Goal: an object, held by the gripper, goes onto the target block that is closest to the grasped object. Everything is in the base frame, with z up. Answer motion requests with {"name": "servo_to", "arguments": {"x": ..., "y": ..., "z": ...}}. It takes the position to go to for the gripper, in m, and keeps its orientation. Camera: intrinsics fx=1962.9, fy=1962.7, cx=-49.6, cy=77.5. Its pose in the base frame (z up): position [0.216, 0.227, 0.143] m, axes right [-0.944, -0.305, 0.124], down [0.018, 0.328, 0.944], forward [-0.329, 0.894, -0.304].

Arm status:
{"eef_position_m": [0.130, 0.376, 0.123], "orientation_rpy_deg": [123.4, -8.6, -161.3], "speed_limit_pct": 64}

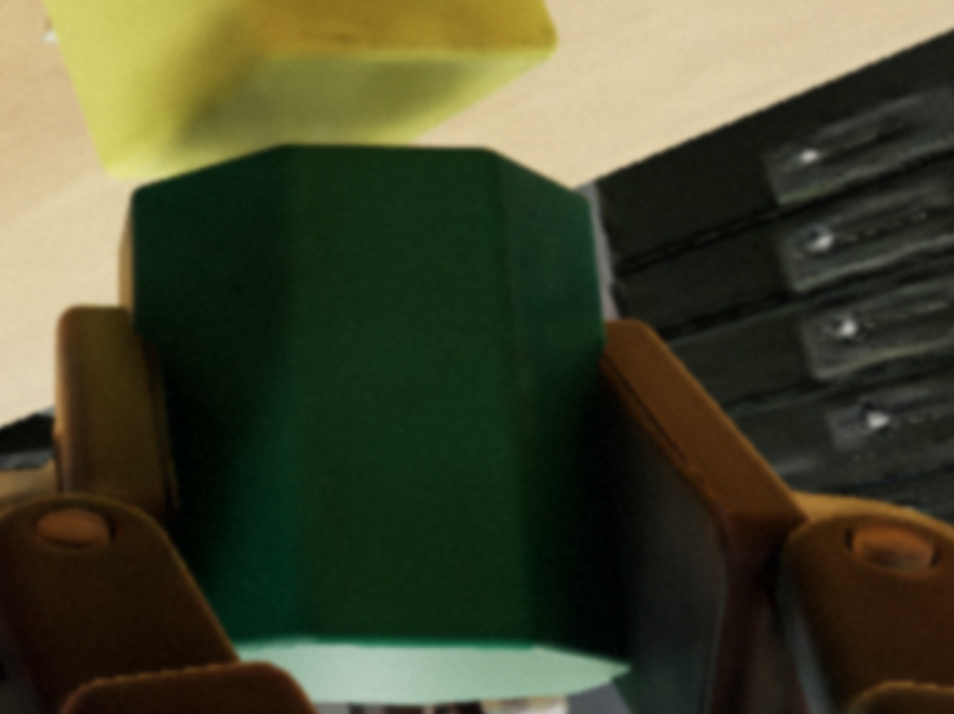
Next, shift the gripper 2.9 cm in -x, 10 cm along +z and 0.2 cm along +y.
{"name": "servo_to", "arguments": {"x": 0.101, "y": 0.378, "z": 0.223}}
